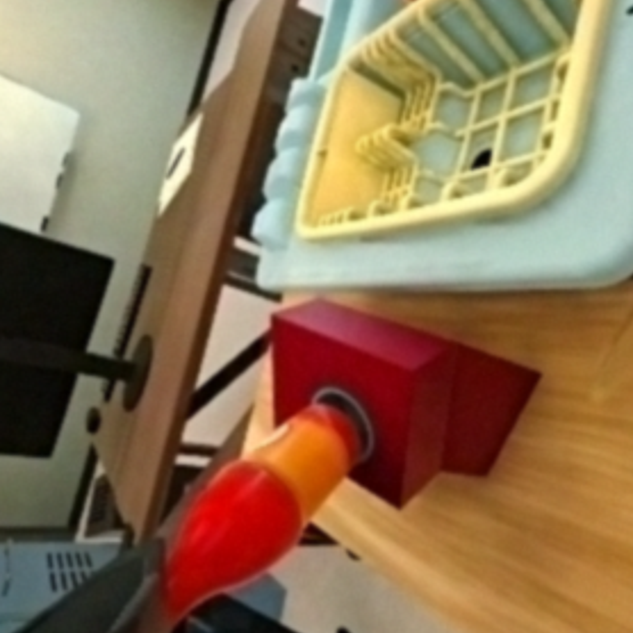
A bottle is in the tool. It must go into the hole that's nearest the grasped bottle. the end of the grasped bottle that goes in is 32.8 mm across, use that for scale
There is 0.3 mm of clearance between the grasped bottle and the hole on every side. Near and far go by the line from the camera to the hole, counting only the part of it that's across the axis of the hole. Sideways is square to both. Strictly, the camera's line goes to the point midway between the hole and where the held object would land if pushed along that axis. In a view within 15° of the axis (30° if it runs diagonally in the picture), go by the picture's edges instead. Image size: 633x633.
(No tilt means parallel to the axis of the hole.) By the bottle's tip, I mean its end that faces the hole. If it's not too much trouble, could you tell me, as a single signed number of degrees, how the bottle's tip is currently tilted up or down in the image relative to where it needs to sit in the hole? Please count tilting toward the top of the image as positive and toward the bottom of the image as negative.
+8°
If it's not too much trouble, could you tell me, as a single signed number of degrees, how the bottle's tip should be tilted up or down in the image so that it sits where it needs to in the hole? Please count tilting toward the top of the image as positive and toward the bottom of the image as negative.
-8°
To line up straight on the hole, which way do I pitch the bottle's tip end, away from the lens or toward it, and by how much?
Toward the lens, 14°
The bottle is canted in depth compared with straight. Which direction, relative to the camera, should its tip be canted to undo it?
Toward the camera
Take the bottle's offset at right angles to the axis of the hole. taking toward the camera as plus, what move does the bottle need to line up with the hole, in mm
-2.8 mm
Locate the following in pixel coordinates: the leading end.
[329, 435]
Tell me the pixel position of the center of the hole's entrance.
[340, 426]
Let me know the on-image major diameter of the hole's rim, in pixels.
74 px
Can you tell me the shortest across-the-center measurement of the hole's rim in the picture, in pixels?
46 px
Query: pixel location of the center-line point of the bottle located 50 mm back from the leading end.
[262, 502]
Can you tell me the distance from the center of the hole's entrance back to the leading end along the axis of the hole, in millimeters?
9.6 mm
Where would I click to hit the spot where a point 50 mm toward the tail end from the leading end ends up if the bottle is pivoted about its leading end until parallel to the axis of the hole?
[235, 495]
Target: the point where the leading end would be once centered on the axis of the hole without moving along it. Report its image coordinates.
[325, 435]
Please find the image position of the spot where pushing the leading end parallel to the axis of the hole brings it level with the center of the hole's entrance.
[344, 425]
